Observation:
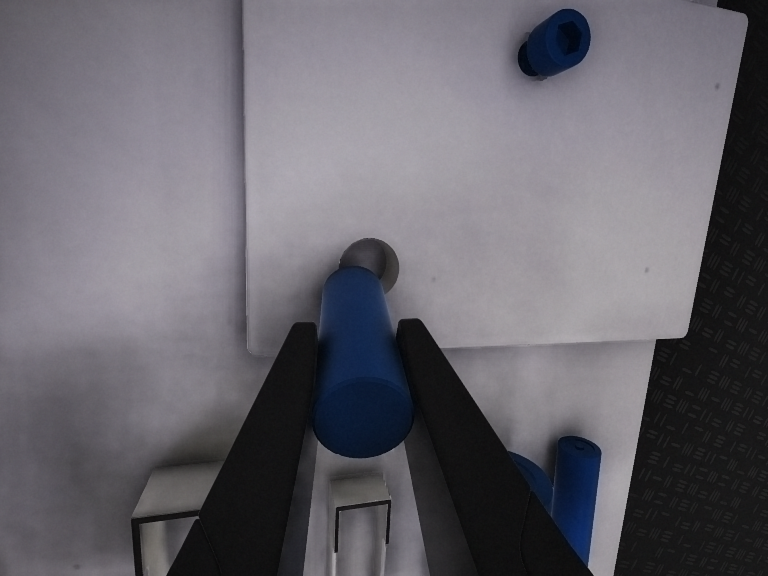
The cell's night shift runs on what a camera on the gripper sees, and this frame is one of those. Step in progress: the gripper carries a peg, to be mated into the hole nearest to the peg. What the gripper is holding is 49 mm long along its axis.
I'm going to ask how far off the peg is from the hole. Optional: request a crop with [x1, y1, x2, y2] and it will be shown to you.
[230, 200, 490, 460]
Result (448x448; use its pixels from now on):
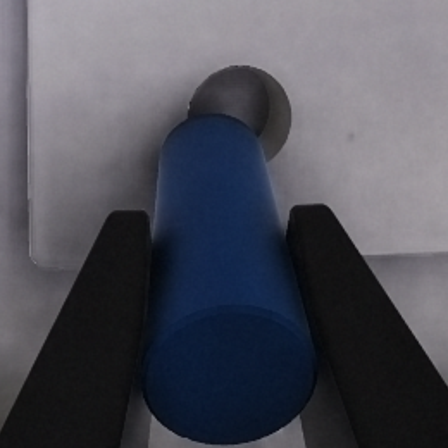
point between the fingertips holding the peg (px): (207, 230)
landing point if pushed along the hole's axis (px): (208, 156)
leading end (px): (212, 160)
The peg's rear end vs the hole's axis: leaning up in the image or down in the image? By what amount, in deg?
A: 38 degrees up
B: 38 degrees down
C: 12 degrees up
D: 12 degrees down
D
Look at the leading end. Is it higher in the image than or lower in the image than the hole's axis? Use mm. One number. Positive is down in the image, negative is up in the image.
6
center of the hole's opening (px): (240, 119)
